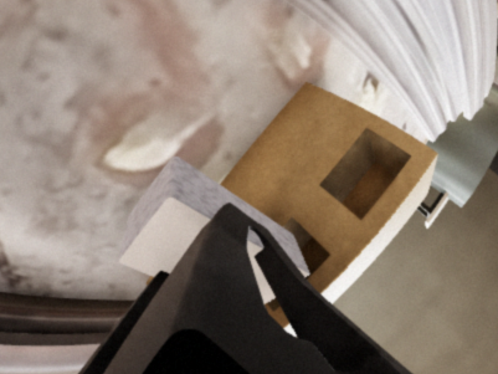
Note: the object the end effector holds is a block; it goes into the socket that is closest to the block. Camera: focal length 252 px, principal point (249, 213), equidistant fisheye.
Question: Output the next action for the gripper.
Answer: Swing the block's rear end 13° down in the image and 16° towards the camera, pivoting on its leading end. Turn it 13° counterclockwise, as seen from its rear end. Shift the block 4.5 mm up in the image. Then guide it straight in.
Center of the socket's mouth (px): (283, 264)
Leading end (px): (274, 274)
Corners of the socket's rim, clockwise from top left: (291, 216), (330, 254), (273, 312), (242, 271)
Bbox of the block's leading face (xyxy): [244, 235, 311, 312]
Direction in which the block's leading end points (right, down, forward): [0.70, 0.45, 0.56]
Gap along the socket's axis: 5.2 mm
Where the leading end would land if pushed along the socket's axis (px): (279, 274)
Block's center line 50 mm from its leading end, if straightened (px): (181, 262)
